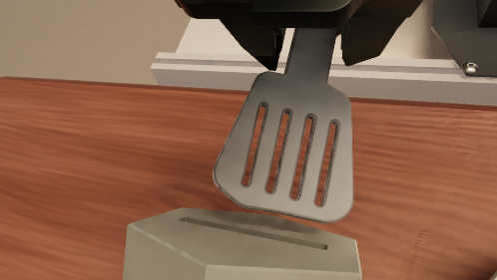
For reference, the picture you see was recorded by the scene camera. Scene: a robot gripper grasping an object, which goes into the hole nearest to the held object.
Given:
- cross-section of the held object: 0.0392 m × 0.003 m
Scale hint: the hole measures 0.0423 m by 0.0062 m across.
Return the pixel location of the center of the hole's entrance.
(248, 231)

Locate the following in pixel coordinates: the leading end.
(276, 216)

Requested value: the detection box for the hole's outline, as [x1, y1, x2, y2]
[176, 216, 328, 250]

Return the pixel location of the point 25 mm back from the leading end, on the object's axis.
(294, 130)

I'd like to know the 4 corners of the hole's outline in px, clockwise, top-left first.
(176, 220), (184, 216), (328, 244), (327, 250)

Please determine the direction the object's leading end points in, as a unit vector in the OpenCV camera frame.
[-0.25, 0.95, -0.20]

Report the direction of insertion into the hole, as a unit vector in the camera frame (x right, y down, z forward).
[-0.11, 0.99, 0.10]

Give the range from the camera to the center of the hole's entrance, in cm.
10.2 cm

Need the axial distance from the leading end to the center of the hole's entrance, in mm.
6

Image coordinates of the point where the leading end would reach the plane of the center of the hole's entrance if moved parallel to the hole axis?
(273, 237)

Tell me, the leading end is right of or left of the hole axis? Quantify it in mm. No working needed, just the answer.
7 mm right

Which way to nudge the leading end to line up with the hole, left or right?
Left

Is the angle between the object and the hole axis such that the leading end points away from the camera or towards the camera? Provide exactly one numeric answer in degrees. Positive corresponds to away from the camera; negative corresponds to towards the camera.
-18

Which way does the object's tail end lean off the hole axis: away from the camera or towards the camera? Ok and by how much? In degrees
18° away

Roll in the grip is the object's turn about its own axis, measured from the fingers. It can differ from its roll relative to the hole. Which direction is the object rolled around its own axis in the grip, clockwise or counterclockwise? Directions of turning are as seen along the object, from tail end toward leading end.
Counterclockwise

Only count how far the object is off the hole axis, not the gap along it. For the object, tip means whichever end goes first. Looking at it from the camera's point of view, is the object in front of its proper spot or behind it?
front

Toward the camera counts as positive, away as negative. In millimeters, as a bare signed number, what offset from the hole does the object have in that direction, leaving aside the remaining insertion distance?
2

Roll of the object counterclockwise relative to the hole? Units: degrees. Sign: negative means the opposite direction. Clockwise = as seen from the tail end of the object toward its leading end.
20

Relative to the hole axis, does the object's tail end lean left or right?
Right

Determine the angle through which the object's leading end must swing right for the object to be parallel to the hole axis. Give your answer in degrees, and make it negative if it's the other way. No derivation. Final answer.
5
